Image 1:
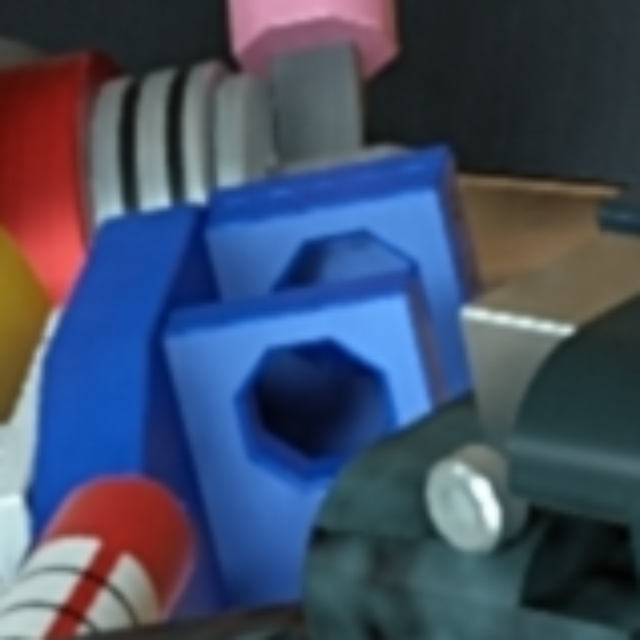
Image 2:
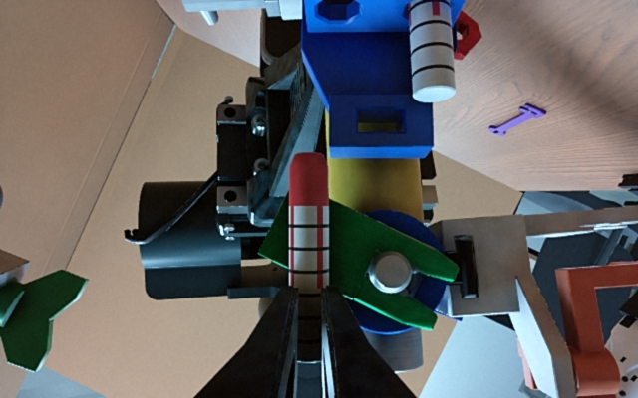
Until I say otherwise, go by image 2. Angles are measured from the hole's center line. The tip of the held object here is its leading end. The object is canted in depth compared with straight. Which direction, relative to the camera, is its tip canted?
Toward the camera
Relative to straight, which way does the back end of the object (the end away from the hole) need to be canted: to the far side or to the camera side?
Camera side
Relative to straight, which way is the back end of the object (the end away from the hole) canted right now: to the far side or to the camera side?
Far side
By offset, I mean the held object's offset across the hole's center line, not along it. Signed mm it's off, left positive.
6.9 mm
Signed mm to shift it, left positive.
-6.9 mm
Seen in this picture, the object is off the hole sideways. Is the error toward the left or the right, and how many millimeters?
Toward the left, 6.9 mm
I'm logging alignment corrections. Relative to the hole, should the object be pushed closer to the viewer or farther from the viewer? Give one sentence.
It should be pushed closer to the viewer.
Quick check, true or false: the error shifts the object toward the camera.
False
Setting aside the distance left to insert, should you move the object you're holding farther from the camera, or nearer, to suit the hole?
Nearer
